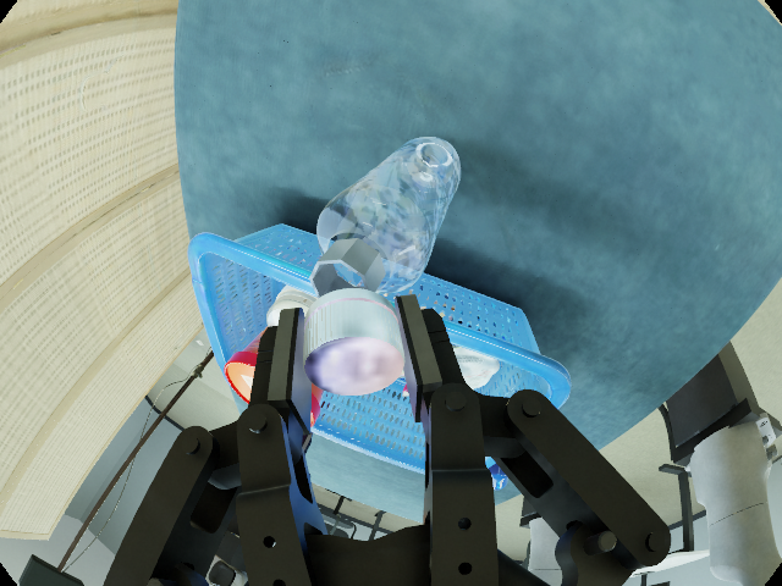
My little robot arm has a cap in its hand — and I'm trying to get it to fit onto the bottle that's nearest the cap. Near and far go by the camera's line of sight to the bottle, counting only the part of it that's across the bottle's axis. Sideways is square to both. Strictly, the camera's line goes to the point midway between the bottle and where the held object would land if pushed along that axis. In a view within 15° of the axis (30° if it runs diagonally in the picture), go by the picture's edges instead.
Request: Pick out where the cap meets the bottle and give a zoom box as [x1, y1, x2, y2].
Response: [250, 210, 460, 420]
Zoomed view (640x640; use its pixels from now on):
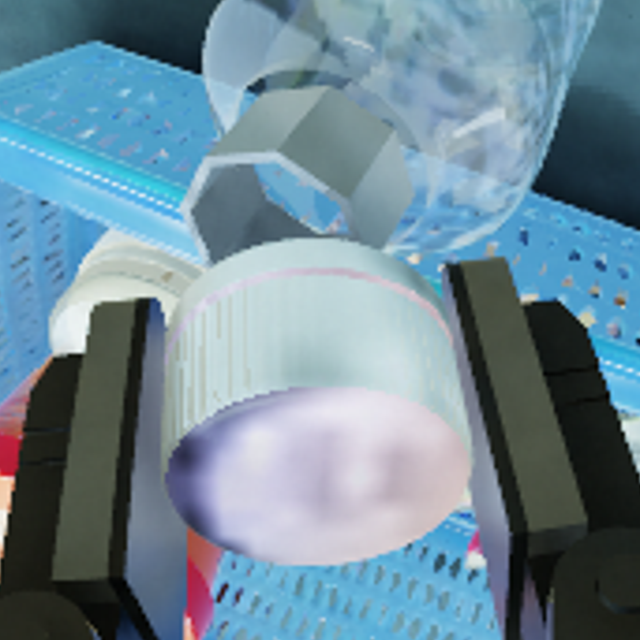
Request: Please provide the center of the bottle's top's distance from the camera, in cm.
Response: 12.8 cm
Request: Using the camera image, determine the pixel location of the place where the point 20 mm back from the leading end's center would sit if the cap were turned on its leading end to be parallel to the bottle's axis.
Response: x=232, y=476
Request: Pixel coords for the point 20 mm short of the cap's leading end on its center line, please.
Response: x=318, y=489
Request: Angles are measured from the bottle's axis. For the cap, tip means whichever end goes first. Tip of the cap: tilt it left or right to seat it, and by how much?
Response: Right by 23°
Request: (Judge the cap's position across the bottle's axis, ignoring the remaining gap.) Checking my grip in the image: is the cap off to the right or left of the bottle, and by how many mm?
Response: Right, 10.8 mm
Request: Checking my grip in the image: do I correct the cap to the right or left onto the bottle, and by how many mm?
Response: Left, 10.8 mm
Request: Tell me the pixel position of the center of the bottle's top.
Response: x=272, y=237
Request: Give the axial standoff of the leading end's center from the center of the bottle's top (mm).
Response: 16.0 mm
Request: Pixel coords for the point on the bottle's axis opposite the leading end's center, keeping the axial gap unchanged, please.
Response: x=215, y=317
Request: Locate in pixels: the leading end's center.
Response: x=308, y=346
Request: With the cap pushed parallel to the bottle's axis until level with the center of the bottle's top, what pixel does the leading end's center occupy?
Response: x=358, y=261
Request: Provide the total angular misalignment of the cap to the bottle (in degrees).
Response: 25°
